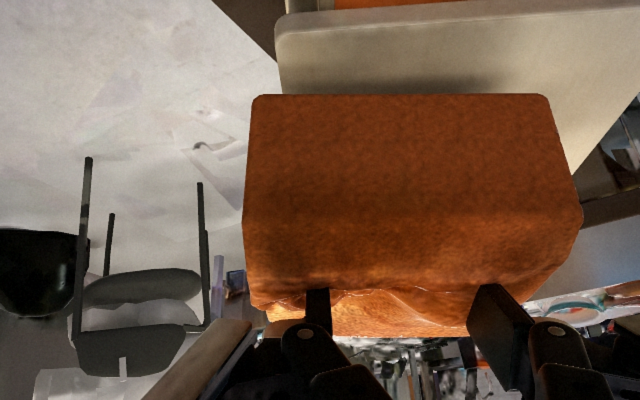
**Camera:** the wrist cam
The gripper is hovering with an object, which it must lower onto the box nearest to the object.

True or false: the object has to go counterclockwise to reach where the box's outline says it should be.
True.
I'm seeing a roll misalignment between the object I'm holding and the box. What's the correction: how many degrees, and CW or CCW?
3° CCW
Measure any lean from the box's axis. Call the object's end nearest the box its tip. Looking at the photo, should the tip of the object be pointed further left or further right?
It should be pointed further left.
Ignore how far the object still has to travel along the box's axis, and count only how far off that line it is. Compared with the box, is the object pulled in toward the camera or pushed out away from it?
Pulled in
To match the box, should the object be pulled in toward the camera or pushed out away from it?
Pushed out
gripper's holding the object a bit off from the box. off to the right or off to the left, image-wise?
to the left
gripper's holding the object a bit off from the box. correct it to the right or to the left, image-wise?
to the right
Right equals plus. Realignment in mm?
31.9 mm
